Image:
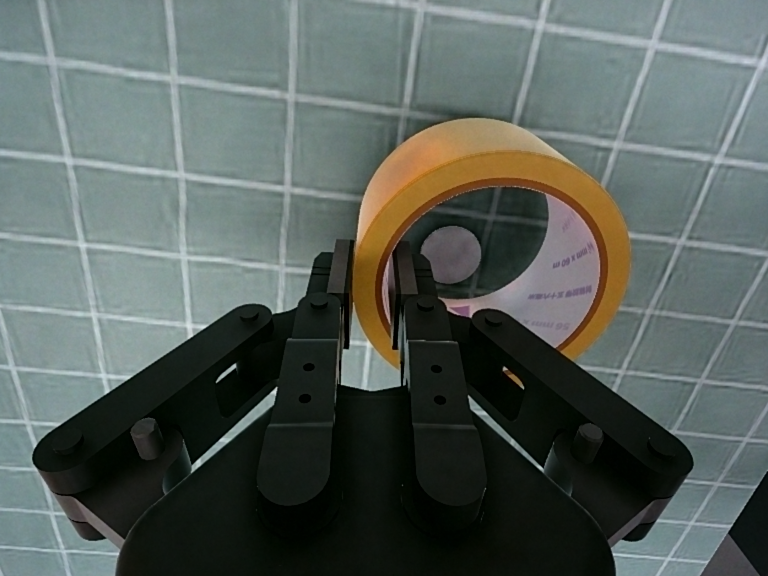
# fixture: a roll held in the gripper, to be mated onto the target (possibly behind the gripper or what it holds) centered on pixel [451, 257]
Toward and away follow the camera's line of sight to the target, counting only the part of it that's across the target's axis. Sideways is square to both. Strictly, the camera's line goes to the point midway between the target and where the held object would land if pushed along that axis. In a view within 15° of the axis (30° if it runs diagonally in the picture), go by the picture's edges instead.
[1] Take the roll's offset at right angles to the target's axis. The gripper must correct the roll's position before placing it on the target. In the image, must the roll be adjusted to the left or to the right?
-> To the left

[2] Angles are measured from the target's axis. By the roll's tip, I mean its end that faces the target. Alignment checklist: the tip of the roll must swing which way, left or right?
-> left

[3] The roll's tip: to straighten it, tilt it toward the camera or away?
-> Away, by 3°.

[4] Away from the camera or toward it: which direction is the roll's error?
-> Toward the camera.
